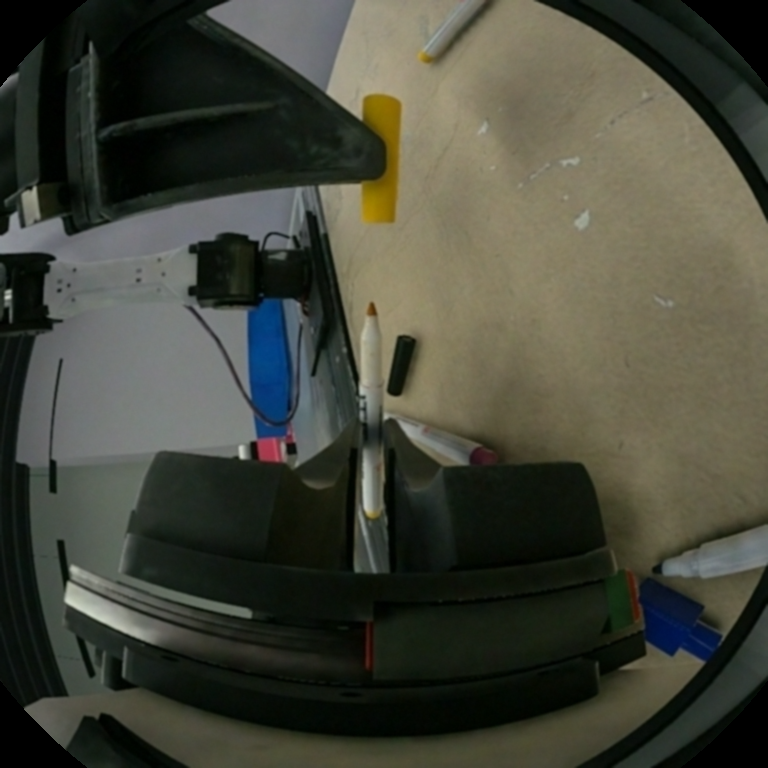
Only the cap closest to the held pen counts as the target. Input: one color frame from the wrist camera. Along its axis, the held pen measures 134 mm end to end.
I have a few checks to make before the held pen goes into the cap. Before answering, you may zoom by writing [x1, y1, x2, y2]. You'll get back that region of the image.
[260, 200, 460, 400]
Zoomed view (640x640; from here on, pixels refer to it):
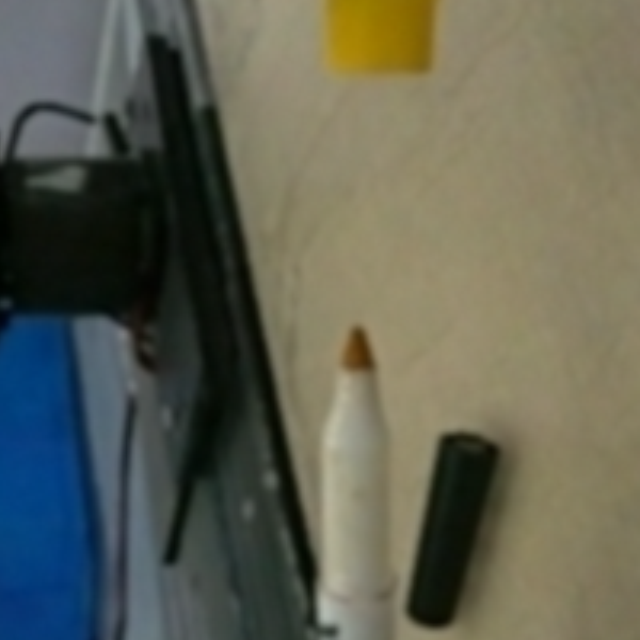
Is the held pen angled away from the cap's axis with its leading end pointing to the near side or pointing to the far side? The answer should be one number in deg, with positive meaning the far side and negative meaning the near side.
-5
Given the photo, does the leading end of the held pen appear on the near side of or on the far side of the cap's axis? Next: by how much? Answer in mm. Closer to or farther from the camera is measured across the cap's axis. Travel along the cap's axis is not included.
Can't tell exactly from this view: somewhere between 9.0 mm to the near side and 6.0 mm to the far side. I'd look again from closer, or from another side.
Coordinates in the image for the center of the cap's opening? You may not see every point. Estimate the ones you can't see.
(379, 69)
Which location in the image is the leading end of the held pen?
(358, 326)
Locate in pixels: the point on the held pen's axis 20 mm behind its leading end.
(358, 484)
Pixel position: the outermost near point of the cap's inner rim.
(379, 73)
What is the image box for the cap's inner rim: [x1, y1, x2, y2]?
[333, 65, 426, 74]
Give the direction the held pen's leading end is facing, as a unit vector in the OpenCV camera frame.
[0.02, -0.79, -0.61]
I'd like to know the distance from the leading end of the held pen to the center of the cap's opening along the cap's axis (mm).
27.1
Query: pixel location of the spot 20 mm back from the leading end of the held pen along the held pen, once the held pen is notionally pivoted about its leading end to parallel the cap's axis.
(356, 492)
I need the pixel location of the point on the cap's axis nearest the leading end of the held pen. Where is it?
(374, 320)
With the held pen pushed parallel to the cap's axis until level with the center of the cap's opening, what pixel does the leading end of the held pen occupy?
(361, 71)
